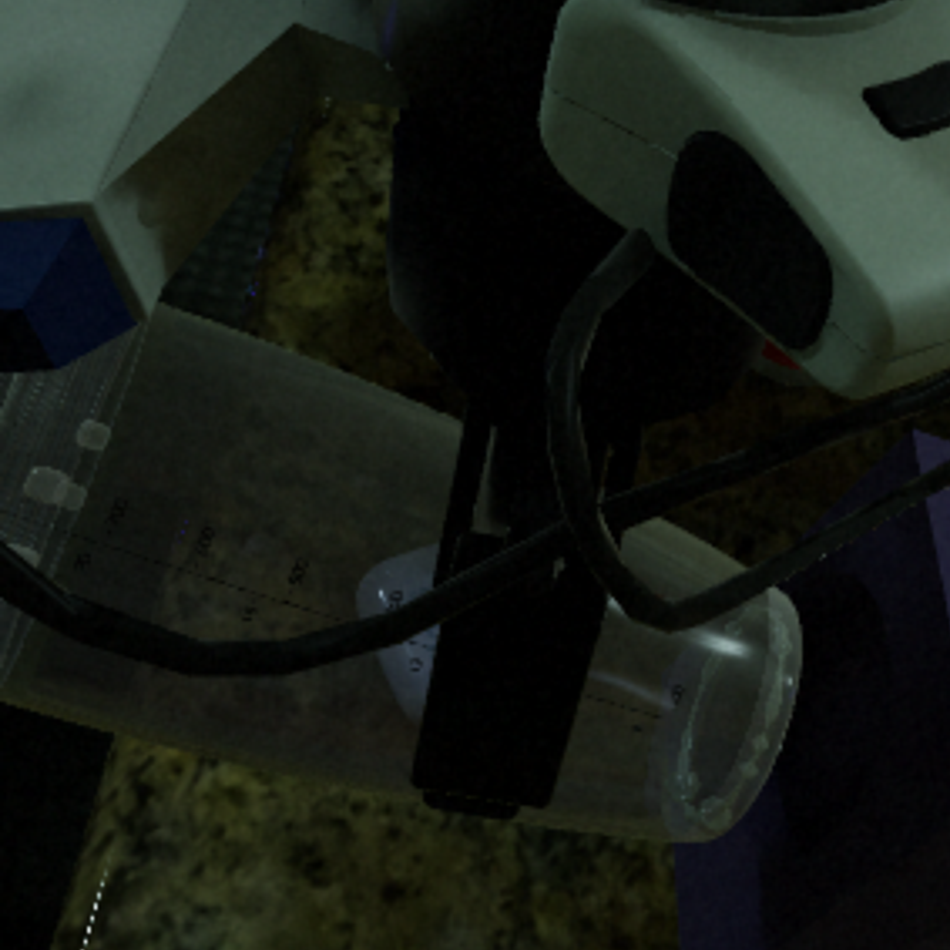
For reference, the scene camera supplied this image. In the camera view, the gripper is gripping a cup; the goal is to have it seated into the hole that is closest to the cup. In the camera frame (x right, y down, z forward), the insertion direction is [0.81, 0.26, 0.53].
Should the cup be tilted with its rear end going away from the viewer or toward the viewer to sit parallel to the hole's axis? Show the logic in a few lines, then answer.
Leading end at (746, 718)
50 mm back along its center line: (566, 658)
If it were straight, that would be at (571, 678)
The difference has a component of 13.3 px away from the viewer
At about 1.66 px/mm, that's 13.3 / 1.66 = 8.0 mm
Its rear end leans asin(8.0 / 50) = 9° that way, so its leading end points toward the viewer
Final answer: toward
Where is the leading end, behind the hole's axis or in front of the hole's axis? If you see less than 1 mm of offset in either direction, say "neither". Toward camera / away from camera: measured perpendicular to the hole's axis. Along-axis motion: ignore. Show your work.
Leading end at (746, 718), hole at (804, 711)
Gap along the axis ≈ 9.6 mm
Pushed straight in, it lands at (777, 725)
Its miss has a component of 23.6 px away from the viewer
Scale that way ≈ 2.02 px/mm
Offset = 23.6 / 2.02 = 11.7 mm
Final answer: behind
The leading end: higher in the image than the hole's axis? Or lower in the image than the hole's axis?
lower
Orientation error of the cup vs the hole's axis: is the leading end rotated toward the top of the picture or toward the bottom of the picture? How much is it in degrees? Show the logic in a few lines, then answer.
Leading end at (746, 718)
50 mm back along its center line: (566, 658)
If it were straight, that would be at (571, 678)
The difference has a component of 18.9 px toward the top of the picture
At about 4.13 px/mm, that's 18.9 / 4.13 = 4.6 mm
Its rear end leans asin(4.6 / 50) = 5° that way, so its leading end points toward the bottom of the picture
Final answer: down, 5°
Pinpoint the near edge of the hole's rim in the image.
(885, 729)
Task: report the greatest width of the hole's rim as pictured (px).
291 px
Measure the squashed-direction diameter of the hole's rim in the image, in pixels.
152 px
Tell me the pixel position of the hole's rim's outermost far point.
(735, 696)
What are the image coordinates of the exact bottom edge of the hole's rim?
(771, 855)
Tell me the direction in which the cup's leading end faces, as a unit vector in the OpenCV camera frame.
[0.86, 0.35, 0.37]
